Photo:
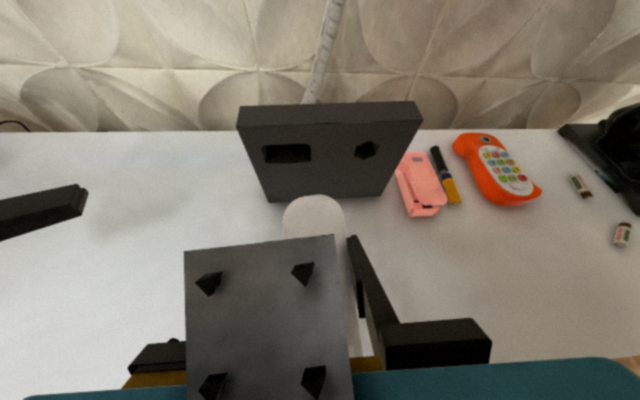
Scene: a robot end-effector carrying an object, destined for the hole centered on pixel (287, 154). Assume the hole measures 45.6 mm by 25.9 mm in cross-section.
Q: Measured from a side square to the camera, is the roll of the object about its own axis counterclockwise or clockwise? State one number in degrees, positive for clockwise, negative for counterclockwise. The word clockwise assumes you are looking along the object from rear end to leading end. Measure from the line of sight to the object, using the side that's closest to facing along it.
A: -8
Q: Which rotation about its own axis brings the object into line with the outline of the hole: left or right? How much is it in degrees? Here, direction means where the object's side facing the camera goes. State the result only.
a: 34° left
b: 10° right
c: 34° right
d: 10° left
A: b
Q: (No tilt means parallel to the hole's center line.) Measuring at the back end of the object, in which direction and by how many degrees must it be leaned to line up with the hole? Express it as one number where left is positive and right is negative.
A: +3°
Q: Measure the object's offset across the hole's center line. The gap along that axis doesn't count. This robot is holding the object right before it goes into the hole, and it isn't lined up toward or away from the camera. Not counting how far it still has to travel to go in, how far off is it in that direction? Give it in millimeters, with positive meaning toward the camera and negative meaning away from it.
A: +20 mm
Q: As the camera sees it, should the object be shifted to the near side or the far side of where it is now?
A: the far side
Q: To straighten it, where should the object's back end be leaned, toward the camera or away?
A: It should be leaned toward the camera.
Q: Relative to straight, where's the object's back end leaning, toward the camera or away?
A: It's leaning away from the camera.
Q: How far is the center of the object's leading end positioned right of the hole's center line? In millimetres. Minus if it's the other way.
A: 19
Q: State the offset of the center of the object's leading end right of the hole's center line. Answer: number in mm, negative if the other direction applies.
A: 19
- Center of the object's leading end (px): (311, 197)
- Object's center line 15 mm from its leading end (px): (313, 218)
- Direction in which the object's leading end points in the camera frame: [-0.11, -0.96, 0.25]
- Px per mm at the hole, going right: 1.1
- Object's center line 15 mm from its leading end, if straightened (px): (313, 216)
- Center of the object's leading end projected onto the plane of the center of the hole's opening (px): (307, 138)
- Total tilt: 15°
